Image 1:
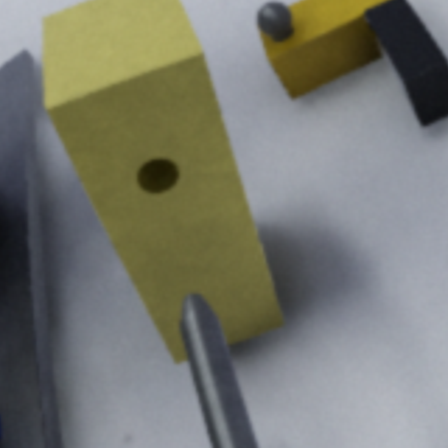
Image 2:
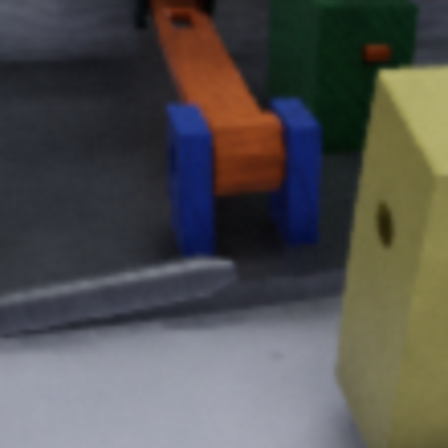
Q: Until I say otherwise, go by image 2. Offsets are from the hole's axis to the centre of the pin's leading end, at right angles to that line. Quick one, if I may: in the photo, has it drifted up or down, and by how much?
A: Down, 4.0 mm
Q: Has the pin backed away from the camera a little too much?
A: Yes
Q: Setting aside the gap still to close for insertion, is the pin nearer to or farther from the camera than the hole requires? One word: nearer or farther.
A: farther
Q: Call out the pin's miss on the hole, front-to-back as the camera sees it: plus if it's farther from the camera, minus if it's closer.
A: +4.6 mm
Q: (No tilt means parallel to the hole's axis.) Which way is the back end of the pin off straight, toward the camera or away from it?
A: Away from the camera, by 5.9°.
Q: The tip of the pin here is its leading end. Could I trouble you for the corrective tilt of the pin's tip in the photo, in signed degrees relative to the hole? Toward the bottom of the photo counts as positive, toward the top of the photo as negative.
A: +4.4°
